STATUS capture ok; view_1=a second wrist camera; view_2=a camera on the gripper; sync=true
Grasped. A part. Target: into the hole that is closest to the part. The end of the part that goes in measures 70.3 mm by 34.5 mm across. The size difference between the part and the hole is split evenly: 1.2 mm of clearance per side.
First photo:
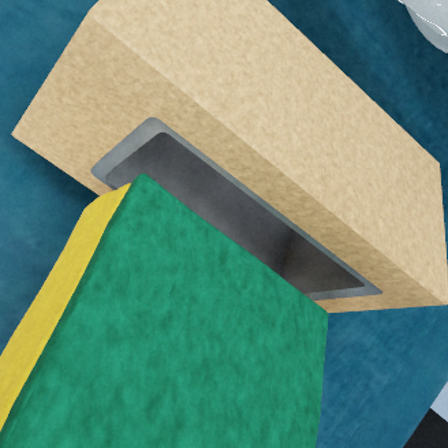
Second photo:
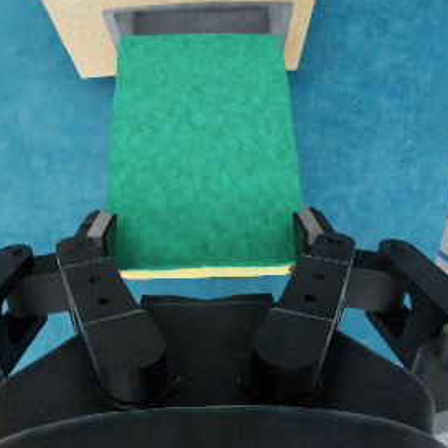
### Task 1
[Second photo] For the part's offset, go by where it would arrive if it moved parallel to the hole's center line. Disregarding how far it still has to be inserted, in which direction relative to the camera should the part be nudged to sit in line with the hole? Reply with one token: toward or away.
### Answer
toward
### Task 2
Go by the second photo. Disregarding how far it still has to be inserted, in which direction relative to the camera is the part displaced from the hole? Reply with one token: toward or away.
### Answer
away
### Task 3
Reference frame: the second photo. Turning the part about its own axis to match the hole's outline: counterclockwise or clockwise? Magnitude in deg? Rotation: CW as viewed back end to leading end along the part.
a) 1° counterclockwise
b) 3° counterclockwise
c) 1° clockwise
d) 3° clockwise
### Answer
b
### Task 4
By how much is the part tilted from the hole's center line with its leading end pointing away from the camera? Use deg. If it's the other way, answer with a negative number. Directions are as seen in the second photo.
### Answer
0
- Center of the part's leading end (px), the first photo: [206, 253]
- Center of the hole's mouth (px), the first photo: [228, 229]
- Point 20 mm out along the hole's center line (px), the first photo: [207, 296]
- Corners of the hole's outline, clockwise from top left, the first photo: [100, 176], [164, 129], [367, 286], [272, 297]
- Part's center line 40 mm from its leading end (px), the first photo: [153, 411]
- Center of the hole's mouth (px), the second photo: [199, 33]
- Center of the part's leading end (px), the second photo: [199, 54]
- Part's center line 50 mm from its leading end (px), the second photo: [201, 151]
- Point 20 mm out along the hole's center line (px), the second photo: [199, 68]
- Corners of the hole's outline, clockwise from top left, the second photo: [111, 11], [283, 5], [274, 56], [128, 61]
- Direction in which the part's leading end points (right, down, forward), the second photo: [-0.02, -0.95, 0.31]
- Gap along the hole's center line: 6.5 mm
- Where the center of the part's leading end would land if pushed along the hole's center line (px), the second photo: [199, 43]
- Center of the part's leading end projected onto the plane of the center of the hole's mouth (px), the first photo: [212, 234]
